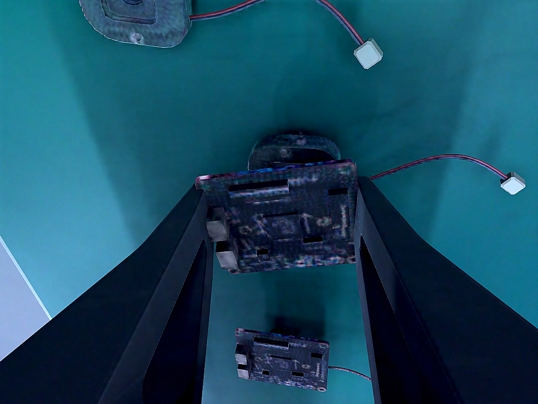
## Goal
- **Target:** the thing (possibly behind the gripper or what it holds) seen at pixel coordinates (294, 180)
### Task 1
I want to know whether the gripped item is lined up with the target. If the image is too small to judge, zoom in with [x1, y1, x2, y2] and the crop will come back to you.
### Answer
[140, 100, 370, 330]
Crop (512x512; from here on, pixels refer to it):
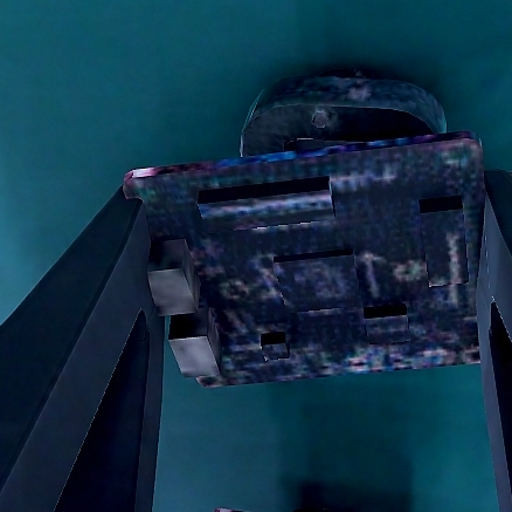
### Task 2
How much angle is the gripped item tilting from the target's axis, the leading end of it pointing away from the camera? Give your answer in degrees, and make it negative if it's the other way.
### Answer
-1
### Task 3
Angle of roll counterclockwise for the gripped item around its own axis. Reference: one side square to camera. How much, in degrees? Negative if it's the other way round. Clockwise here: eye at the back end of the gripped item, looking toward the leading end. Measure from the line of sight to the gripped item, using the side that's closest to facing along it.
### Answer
+8
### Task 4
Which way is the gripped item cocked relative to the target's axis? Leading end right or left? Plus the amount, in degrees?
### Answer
left, 10°
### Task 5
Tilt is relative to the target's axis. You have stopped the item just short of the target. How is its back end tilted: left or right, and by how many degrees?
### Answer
Right, 10°
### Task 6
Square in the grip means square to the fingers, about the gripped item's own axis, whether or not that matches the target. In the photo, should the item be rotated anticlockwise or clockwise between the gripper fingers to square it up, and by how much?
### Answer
It should be rotated 6° clockwise between the fingers.
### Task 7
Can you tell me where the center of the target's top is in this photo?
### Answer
(344, 180)
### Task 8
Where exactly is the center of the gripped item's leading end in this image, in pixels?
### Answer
(322, 266)
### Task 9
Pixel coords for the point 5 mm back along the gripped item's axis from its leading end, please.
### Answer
(323, 299)
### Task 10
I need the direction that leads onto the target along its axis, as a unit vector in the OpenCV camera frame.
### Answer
[0.19, -0.68, 0.71]
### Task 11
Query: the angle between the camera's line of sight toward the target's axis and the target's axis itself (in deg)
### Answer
42°
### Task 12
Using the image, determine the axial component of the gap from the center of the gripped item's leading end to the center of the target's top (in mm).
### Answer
15.2 mm
